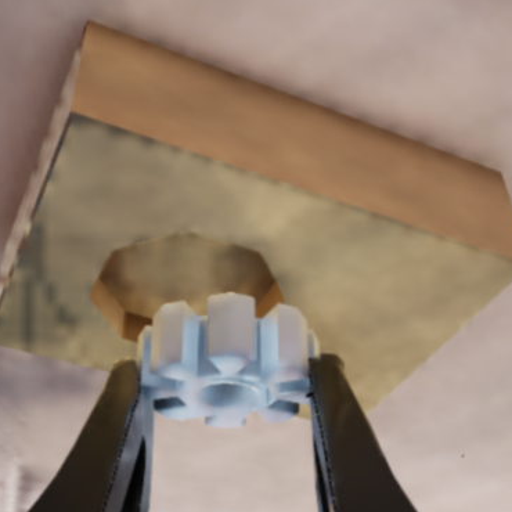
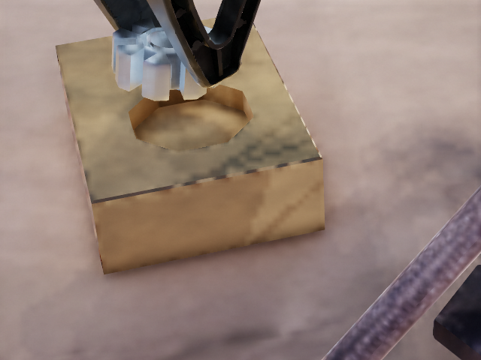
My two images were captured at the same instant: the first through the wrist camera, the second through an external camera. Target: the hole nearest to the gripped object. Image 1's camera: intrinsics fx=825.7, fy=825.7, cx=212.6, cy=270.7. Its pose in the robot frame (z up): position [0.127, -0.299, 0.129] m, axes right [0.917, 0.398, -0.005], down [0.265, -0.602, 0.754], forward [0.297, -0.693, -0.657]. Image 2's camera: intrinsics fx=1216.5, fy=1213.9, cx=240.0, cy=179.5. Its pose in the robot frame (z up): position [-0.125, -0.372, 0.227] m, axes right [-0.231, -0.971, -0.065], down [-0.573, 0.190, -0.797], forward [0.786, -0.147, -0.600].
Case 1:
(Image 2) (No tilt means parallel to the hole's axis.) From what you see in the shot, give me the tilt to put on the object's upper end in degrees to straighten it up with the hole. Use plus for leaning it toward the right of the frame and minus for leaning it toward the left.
-8.8°
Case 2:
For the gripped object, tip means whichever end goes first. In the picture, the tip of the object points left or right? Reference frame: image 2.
left
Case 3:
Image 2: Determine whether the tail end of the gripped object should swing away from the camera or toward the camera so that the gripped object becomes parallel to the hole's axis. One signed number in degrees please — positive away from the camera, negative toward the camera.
-4.2
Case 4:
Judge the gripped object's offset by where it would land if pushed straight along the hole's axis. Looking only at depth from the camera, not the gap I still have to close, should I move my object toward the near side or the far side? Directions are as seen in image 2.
Toward the near side.
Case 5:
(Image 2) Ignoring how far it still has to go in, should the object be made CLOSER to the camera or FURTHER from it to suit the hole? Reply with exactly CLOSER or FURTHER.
CLOSER
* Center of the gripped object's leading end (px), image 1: (228, 335)
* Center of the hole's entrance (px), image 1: (186, 298)
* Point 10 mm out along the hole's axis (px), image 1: (185, 340)
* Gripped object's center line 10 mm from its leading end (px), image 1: (227, 385)
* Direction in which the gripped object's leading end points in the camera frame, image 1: [0.02, -0.85, 0.52]
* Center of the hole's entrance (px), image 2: (190, 114)
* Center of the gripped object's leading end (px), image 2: (166, 76)
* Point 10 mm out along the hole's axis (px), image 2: (187, 85)
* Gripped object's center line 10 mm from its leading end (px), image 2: (167, 45)
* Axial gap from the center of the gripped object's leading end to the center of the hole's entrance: 10.4 mm
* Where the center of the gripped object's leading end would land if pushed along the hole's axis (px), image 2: (169, 105)
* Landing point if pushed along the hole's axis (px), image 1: (228, 291)
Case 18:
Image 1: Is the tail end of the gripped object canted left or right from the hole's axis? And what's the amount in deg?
Left, 0.9 degrees
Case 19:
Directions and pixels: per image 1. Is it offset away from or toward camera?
Toward
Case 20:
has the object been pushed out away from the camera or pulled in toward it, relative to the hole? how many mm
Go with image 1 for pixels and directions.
pulled in toward the camera, 2.1 mm
